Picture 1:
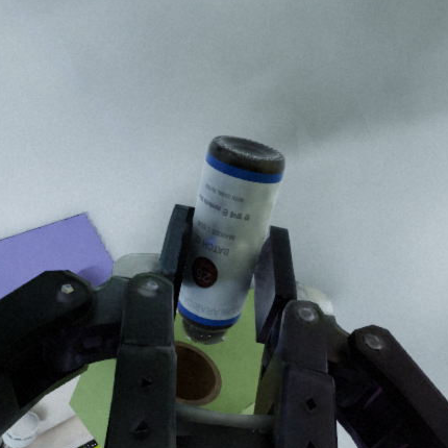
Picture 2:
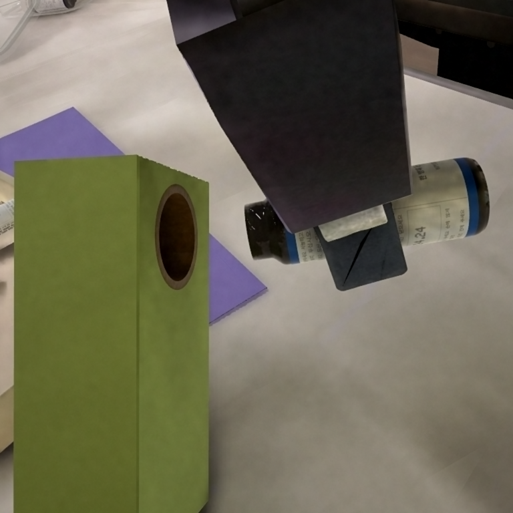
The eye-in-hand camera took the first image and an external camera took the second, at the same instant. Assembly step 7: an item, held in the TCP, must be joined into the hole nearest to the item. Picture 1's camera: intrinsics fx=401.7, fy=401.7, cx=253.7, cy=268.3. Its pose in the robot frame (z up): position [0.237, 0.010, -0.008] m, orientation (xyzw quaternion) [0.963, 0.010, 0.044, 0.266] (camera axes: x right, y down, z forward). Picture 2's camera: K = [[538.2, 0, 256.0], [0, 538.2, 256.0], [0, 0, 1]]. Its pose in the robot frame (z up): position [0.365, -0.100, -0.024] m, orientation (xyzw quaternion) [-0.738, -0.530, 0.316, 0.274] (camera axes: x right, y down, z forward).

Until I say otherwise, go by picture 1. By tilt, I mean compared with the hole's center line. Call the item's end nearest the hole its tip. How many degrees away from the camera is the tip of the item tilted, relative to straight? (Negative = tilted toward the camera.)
4.3°
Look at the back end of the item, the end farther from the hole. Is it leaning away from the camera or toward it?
Toward it
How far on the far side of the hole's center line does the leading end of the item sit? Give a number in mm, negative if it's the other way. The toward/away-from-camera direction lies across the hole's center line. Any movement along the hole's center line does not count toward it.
-1
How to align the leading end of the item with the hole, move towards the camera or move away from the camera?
away
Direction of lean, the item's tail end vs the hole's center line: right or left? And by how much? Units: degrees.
left, 12.5°
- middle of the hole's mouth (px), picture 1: (183, 371)
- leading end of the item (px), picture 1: (204, 328)
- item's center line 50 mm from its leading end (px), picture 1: (234, 208)
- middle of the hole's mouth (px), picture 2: (178, 237)
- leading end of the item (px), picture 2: (249, 232)
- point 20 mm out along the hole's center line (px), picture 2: (237, 236)
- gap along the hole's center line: 24 mm
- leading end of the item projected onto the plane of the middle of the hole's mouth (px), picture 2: (179, 233)
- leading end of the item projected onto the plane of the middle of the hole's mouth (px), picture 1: (179, 370)
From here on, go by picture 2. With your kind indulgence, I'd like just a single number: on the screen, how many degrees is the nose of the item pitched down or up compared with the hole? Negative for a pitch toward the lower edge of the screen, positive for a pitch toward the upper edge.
-8.6°
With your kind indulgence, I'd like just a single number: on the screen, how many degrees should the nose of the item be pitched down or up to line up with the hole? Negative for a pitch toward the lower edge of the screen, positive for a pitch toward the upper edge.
+8.6°
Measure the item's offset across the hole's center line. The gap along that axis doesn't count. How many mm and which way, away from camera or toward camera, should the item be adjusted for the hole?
1 mm toward the camera.
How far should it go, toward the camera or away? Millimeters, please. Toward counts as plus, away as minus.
+1 mm
